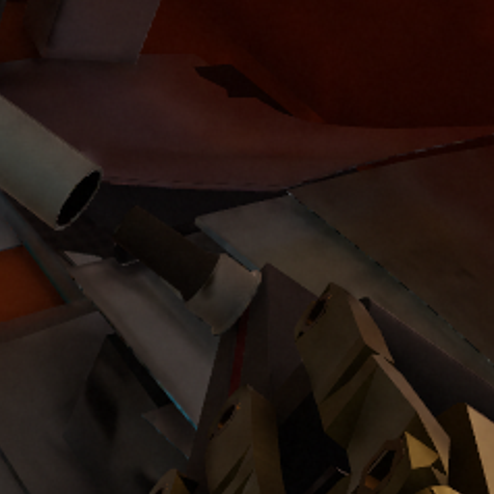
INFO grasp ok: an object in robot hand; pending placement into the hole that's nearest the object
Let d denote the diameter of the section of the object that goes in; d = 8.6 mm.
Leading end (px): (122, 220)
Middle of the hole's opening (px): (79, 199)
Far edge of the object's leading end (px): (121, 219)
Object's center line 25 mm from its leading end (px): (228, 297)
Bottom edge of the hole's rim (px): (58, 226)
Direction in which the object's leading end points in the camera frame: [-0.79, -0.58, -0.21]
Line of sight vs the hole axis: 73°
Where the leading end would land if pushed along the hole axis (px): (80, 190)
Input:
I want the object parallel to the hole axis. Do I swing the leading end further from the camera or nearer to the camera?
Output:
Further
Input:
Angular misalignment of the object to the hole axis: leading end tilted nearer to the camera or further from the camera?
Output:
Nearer
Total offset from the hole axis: 2.9 mm
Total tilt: 19°
